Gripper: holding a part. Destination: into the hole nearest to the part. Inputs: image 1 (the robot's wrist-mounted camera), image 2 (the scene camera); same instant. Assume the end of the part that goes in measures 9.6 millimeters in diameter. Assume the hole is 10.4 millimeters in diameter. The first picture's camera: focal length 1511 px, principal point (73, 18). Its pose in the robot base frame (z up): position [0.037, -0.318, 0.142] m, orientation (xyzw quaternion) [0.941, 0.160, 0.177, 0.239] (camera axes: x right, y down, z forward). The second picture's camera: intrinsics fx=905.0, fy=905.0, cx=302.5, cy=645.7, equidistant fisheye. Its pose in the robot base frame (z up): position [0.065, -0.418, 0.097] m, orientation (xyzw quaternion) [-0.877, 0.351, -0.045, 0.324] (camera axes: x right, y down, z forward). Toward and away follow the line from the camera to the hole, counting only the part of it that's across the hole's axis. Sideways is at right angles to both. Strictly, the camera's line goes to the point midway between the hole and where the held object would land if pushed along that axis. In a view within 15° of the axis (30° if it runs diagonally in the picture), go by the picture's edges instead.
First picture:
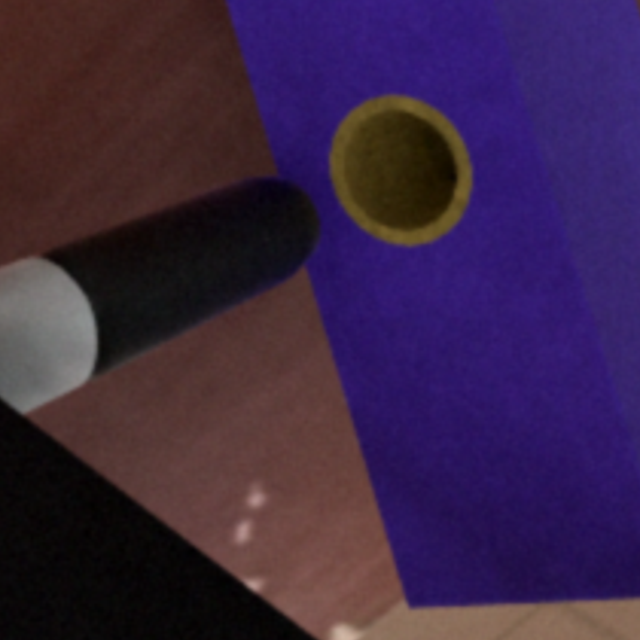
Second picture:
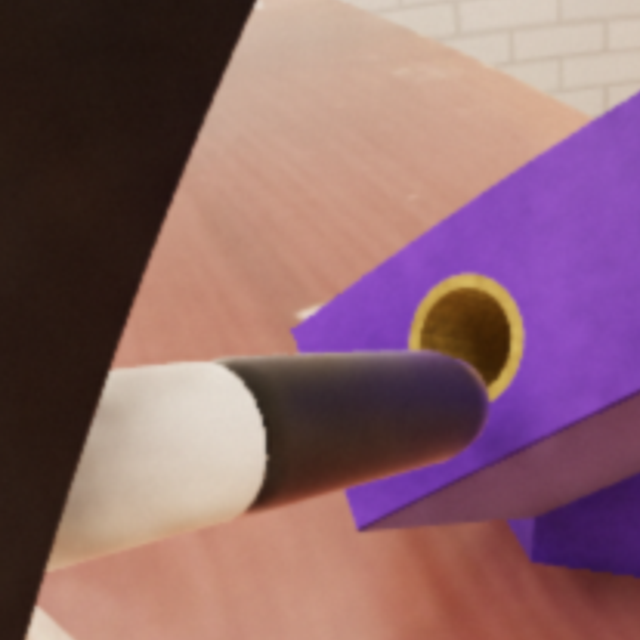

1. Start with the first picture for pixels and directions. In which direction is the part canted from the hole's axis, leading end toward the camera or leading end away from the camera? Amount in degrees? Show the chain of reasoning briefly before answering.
Leading end at (289, 218)
30 mm back along its center line: (39, 327)
If it were straight, that would be at (81, 309)
The difference has a component of 49.8 px away from the camera
At about 10.9 px/mm, that's 49.8 / 10.9 = 4.6 mm
Its back end leans asin(4.6 / 30) = 9° that way, so its leading end points toward the camera
=> 9° toward

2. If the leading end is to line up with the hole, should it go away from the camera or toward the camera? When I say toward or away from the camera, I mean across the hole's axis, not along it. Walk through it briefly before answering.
The first picture: leading end at (289, 218), hole at (398, 170)
The second picture: leading end at (455, 403), hole at (463, 341)
Let g be the gap along the axis, d the offset away from the first picture's camera, and s the offset downward in the first picture
s ≈ -0.1 mm
In the first picture it looks 10.0 mm out along the axis: 0.45 g + 0.89 d = 10.0
In the second picture it looks -0.2 mm out along the axis: 0.58 g - 0.59 d - 0.57 s = -0.2
Solving: g = 7.3 mm, d = 7.6 mm
=> toward
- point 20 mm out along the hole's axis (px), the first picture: (287, 219)
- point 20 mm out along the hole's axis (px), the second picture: (314, 315)
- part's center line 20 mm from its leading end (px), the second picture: (304, 425)
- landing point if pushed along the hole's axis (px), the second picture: (500, 408)
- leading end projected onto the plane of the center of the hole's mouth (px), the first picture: (328, 200)

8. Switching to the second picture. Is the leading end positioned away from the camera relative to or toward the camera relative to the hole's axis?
toward
